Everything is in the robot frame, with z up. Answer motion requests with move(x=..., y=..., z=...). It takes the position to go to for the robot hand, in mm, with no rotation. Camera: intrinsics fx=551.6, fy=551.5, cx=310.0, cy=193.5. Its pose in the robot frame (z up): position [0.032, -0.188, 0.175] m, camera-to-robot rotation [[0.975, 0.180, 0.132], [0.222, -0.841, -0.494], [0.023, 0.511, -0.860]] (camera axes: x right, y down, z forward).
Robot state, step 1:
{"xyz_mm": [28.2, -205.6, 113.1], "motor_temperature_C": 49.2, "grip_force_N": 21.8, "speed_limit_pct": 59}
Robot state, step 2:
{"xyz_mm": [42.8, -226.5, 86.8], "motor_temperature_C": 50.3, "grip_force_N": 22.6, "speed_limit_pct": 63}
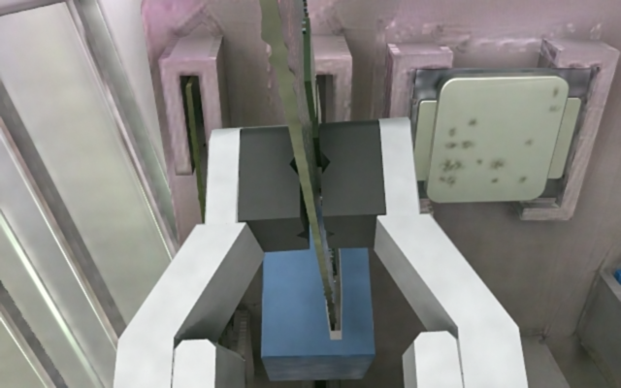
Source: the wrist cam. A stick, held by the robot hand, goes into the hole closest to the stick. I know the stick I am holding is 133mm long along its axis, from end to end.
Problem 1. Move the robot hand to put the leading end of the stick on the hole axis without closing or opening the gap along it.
move(x=43.3, y=-226.5, z=87.0)

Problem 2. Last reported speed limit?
63%

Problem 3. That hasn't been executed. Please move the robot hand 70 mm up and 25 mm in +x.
move(x=67.8, y=-226.5, z=156.8)
